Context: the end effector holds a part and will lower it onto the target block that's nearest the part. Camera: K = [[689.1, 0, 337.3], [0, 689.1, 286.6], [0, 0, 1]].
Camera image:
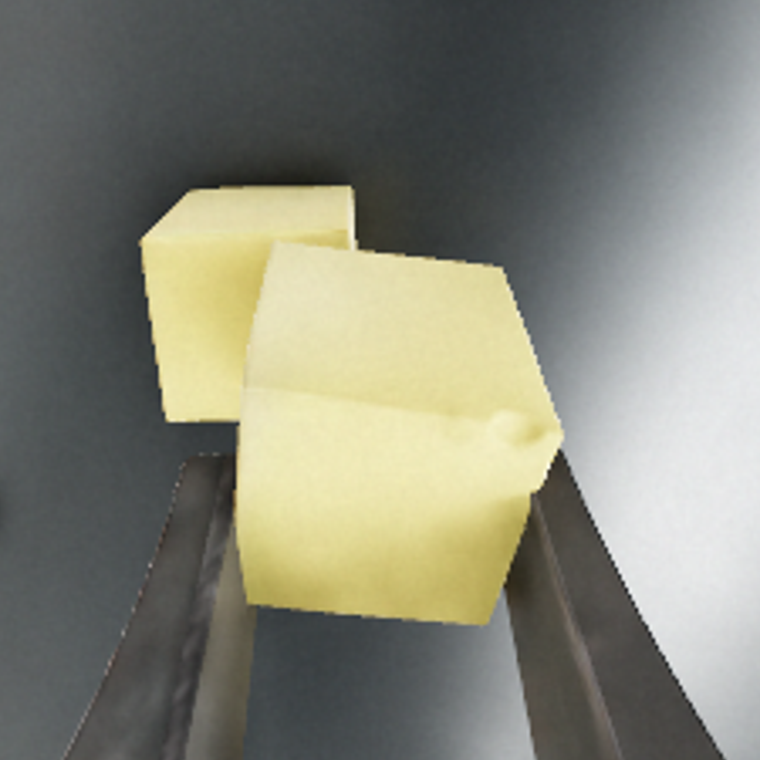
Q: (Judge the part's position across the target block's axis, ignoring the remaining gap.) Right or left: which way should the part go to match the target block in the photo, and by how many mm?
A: Left, 19.7 mm
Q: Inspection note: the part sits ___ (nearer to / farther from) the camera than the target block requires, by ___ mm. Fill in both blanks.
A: Nearer to, 4.7 mm
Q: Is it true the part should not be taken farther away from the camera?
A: No
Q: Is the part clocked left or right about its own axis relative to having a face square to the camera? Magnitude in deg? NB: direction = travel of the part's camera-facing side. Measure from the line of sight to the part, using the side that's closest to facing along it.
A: Right, 10°
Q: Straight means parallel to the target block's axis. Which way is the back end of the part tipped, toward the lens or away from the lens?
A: Away from the lens
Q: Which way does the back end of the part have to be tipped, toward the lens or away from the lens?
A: Toward the lens
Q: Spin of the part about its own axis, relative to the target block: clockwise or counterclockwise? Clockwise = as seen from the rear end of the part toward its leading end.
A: Clockwise
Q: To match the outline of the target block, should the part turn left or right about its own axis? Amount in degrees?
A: Left, 9°
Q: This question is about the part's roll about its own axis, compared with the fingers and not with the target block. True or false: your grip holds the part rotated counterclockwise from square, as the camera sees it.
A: False
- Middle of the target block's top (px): [251, 332]
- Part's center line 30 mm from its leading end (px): [378, 497]
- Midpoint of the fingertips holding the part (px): [367, 486]
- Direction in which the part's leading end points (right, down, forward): [0.02, -0.52, 0.86]
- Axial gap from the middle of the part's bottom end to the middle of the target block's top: 7.3 mm
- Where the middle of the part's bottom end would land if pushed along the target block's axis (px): [372, 330]
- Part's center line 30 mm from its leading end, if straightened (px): [373, 453]
